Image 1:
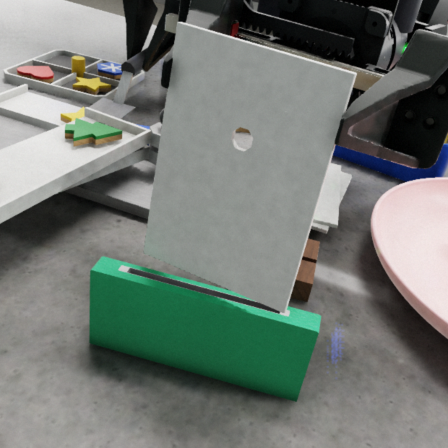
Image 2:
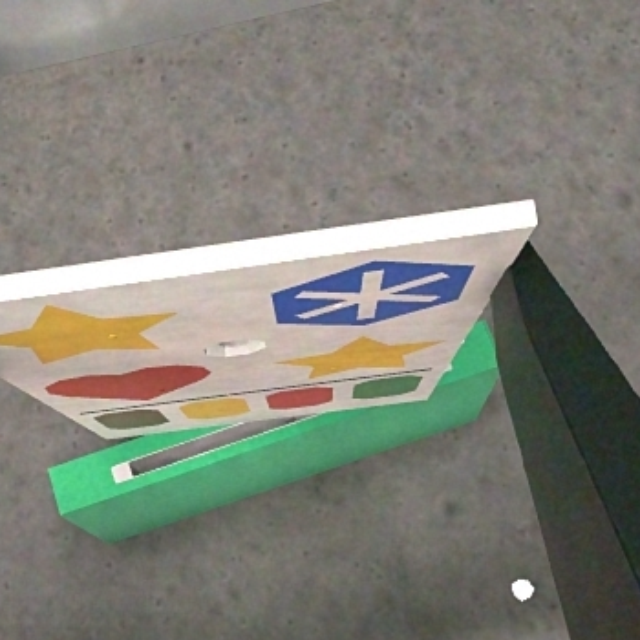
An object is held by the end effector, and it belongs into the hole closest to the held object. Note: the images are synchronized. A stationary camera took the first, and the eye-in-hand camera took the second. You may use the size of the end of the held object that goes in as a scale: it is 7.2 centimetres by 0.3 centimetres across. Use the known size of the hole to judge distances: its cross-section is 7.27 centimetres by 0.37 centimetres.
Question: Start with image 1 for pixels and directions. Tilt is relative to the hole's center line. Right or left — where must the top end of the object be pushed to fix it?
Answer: It must be pushed to the left.
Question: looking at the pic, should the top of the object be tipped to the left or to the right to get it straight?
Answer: left
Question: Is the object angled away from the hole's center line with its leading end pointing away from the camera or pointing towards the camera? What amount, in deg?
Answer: towards, 6°
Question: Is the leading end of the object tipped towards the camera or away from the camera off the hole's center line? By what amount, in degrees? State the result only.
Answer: towards, 6°
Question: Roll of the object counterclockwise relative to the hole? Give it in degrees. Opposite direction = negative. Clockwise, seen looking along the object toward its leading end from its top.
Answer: -12
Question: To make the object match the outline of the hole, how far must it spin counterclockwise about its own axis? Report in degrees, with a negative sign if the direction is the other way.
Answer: 12
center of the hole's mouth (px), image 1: (203, 290)
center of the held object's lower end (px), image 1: (212, 280)
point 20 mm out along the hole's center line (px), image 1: (209, 255)
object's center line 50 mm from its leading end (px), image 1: (234, 179)
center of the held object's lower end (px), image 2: (263, 413)
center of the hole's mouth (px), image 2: (280, 418)
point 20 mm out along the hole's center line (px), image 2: (274, 392)
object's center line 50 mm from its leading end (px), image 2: (244, 364)
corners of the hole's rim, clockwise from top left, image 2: (128, 462), (428, 359), (434, 374), (132, 477)
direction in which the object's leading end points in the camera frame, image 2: [0.11, 0.14, 0.98]
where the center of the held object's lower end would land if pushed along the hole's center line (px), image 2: (265, 421)
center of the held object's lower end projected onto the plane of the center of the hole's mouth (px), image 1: (210, 292)
